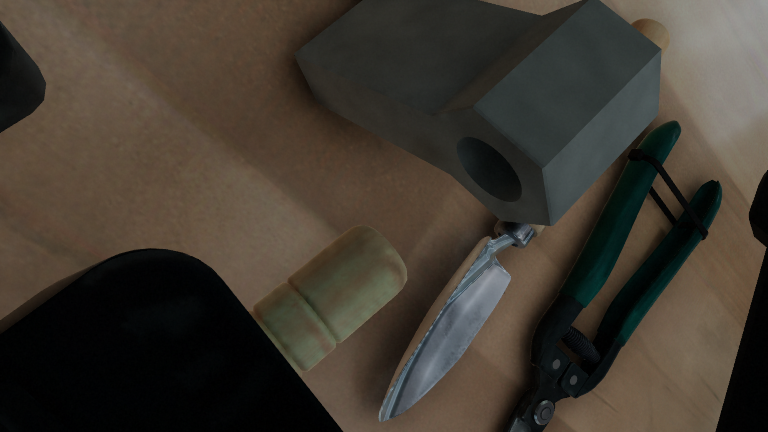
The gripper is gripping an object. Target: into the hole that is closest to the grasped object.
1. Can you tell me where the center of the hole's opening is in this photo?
(488, 170)

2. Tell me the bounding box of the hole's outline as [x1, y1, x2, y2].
[456, 136, 521, 201]

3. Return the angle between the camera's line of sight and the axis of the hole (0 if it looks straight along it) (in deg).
63.7 degrees

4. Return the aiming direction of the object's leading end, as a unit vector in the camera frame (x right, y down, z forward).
[0.75, -0.61, 0.27]

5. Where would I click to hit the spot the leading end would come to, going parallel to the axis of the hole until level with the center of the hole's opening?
(474, 165)

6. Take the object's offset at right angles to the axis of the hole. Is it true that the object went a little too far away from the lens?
Yes

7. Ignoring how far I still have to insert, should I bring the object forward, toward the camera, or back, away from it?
I should bring it forward.

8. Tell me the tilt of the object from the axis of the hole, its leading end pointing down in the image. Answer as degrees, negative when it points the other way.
3.9

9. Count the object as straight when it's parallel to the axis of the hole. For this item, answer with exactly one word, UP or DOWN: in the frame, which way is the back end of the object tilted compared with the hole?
UP
